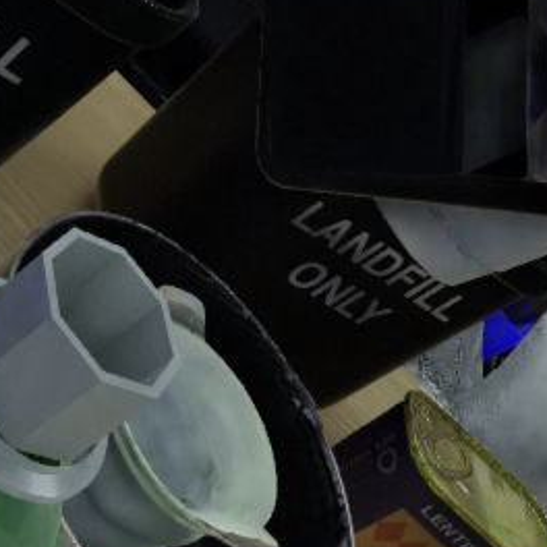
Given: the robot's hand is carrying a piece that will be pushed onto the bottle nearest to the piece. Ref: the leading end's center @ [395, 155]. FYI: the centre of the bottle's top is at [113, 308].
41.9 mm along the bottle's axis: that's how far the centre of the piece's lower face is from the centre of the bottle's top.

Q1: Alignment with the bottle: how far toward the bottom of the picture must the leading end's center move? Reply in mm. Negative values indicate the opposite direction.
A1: -6

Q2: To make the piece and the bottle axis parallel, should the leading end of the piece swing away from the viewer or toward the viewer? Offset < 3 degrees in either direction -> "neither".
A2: neither

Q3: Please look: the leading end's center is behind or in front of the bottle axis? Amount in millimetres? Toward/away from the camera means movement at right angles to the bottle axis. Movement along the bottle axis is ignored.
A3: 0 mm
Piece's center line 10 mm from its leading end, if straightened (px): [467, 101]
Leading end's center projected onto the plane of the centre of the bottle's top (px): [141, 345]
